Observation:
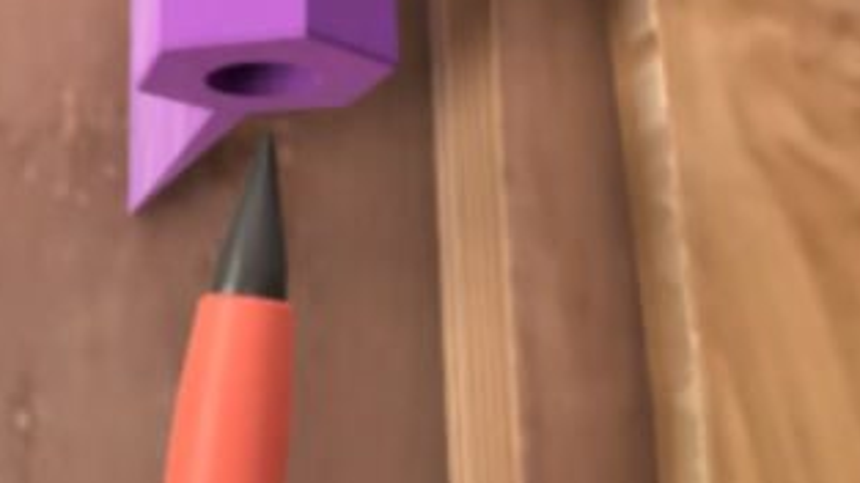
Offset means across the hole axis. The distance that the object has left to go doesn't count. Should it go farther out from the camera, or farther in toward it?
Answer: Farther out from the camera, 2.5 mm.

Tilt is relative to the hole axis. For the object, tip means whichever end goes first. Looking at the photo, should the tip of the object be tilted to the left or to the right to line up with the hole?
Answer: To the left.

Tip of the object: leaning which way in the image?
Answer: Right
